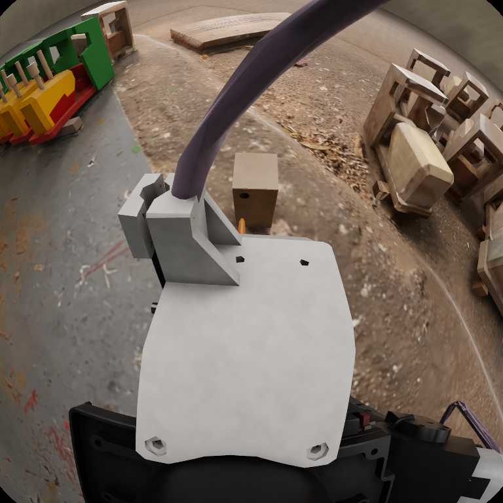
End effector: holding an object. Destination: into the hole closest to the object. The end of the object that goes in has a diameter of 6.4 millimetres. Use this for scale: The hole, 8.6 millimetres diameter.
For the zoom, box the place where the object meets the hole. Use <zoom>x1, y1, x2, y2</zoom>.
<zoom>200, 160, 300, 260</zoom>
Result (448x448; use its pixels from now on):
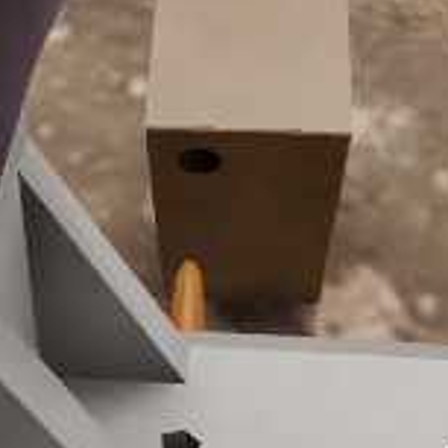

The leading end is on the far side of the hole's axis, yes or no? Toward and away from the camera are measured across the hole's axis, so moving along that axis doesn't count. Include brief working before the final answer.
Leading end at (189, 264), hole at (199, 161)
Gap along the axis ≈ 21.2 mm
Pushed straight in, it lands at (195, 167)
Its miss has a component of 6.0 px away from the camera
Scale that way ≈ 2.87 px/mm
Offset = 6.0 / 2.87 = 2.1 mm
Answer: Yes

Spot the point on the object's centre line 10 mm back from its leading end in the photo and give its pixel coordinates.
(187, 310)

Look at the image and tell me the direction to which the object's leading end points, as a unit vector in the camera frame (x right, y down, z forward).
[0.01, -0.89, 0.46]

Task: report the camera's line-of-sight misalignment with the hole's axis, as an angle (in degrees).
56°

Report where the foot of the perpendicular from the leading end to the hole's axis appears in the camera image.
(194, 259)

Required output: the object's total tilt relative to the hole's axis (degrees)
7°
